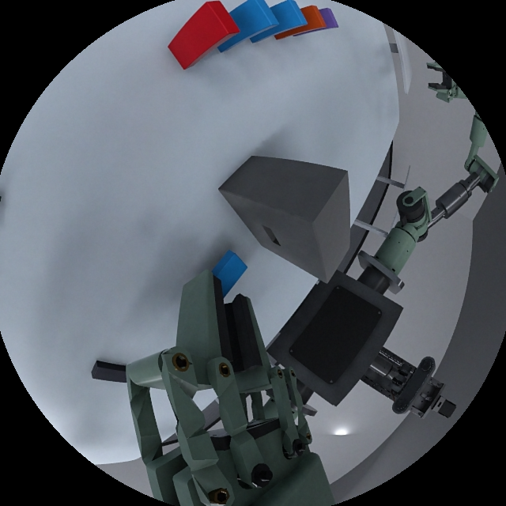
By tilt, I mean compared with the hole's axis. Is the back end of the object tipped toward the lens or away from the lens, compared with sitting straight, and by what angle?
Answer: Toward the lens, 4°
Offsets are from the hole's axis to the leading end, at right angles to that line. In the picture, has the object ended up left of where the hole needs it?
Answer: Yes
